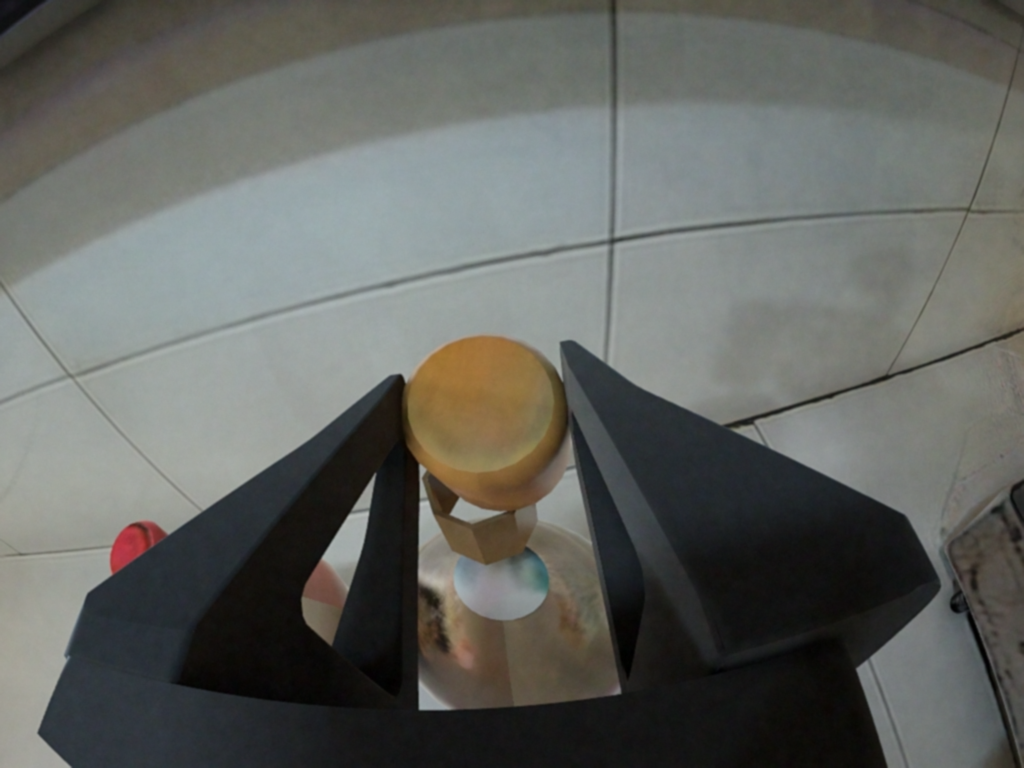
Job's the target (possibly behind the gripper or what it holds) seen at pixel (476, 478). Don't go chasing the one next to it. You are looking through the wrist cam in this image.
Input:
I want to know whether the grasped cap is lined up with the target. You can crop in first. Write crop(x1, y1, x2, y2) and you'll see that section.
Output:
crop(420, 320, 700, 600)
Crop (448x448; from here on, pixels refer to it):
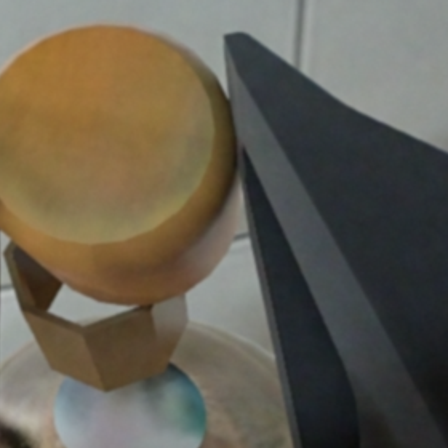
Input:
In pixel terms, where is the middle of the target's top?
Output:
(89, 252)
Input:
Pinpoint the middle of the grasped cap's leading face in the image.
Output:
(130, 198)
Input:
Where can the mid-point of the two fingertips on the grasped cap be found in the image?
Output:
(102, 101)
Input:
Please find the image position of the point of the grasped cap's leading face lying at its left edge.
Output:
(24, 226)
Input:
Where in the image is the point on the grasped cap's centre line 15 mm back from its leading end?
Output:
(119, 166)
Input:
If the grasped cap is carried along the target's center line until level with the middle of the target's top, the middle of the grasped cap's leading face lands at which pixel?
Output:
(135, 225)
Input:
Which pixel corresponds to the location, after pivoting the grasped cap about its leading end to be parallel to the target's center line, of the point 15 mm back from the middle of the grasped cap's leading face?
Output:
(118, 138)
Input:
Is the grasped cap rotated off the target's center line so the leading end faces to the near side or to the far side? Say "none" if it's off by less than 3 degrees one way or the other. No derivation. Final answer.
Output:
far side
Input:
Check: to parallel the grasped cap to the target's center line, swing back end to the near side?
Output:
no
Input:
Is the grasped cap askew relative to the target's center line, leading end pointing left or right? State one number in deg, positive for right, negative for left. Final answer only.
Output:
3
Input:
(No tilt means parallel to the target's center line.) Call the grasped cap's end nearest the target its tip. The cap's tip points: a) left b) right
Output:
b
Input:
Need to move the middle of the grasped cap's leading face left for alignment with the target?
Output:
yes
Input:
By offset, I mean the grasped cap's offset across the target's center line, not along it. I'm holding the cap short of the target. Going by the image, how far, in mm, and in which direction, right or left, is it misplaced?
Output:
8.2 mm, right
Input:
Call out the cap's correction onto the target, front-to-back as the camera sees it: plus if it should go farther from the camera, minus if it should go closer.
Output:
-3.0 mm
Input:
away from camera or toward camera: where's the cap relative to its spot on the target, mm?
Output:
away from camera, 3.0 mm
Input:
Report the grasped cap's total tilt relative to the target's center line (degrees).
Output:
17
